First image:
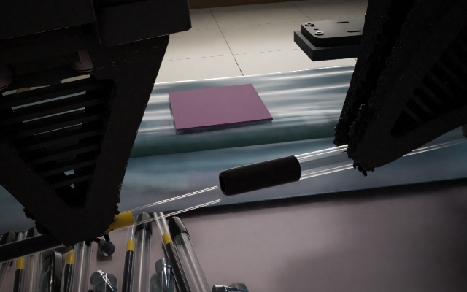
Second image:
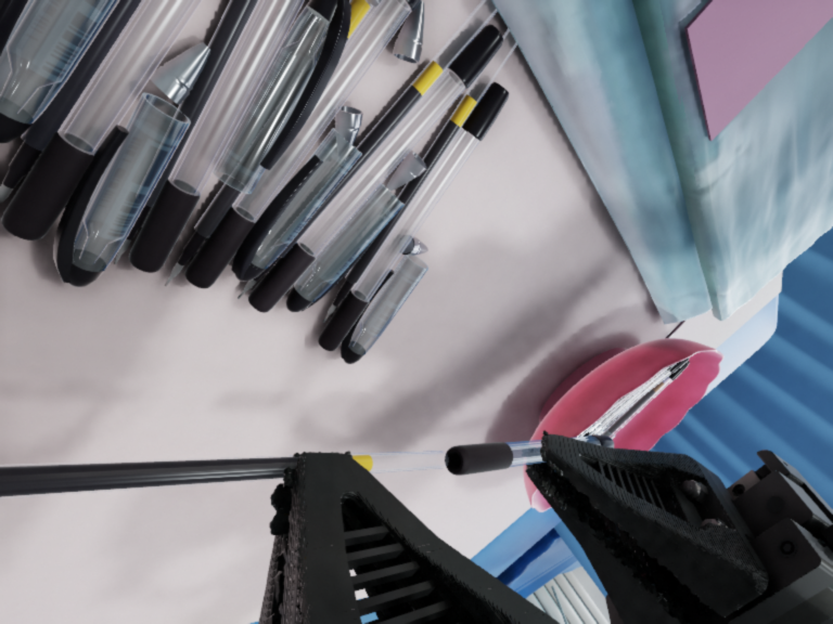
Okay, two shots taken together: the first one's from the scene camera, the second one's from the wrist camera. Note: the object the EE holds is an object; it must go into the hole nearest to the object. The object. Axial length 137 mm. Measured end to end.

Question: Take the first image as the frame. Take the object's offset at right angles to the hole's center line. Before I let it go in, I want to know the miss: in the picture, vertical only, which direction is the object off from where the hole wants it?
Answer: Down

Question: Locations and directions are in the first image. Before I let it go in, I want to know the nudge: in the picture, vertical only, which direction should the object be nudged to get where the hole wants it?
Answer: Up

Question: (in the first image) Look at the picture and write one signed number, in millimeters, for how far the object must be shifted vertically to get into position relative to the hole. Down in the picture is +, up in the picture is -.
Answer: -2.9 mm
